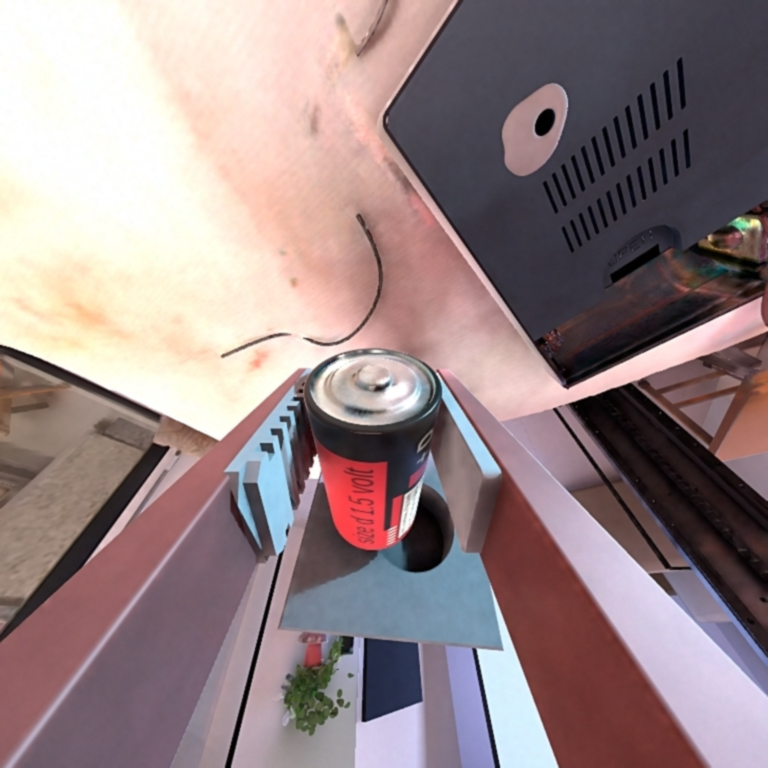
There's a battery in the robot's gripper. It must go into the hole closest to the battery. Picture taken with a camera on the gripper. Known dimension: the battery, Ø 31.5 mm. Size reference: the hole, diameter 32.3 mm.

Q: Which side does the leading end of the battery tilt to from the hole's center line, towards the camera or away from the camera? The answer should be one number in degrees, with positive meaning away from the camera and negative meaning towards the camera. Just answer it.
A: -6.0
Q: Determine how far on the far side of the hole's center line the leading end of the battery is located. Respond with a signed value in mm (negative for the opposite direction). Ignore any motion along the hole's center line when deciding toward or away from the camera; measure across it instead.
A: 1
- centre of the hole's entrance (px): (412, 520)
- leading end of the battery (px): (374, 502)
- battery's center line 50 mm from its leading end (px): (373, 403)
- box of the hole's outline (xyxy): [371, 480, 454, 572]
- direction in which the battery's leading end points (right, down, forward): [-0.02, 0.80, 0.60]
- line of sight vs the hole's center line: 17.9°
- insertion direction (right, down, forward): [-0.01, 0.73, 0.68]
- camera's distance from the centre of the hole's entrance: 10.8 cm
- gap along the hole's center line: 9 mm
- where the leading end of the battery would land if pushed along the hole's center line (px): (374, 511)
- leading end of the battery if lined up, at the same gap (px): (414, 512)
